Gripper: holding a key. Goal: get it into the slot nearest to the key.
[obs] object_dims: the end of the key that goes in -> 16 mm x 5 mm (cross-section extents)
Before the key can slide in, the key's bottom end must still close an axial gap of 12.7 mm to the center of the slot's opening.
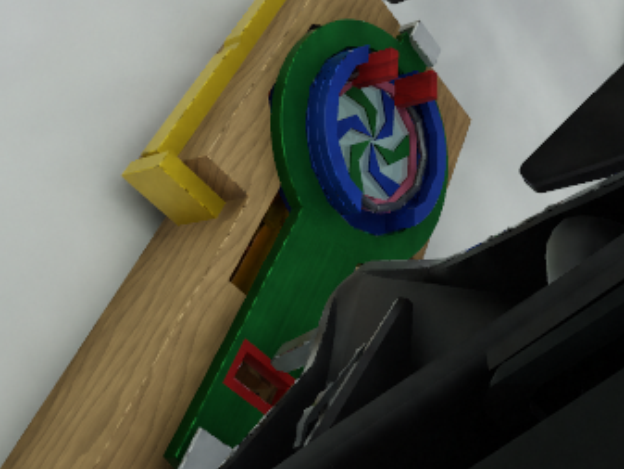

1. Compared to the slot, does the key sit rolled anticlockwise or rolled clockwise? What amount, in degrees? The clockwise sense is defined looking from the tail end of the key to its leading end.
16° clockwise

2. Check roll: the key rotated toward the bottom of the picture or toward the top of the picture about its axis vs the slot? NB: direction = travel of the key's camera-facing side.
up

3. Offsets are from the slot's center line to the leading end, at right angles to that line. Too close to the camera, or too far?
Too close.

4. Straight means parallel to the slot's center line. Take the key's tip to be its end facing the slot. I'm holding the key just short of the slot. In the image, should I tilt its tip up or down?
Up

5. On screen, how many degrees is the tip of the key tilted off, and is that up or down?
15°, down

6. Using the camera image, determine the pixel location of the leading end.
(289, 378)

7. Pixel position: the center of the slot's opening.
(263, 383)

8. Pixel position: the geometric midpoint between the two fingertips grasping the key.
(430, 299)

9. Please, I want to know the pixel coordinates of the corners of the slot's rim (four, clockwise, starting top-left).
(247, 353), (289, 387), (279, 411), (235, 378)

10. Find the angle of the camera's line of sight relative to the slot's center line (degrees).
41

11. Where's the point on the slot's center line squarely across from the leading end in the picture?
(297, 382)

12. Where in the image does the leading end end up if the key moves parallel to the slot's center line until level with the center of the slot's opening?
(254, 379)
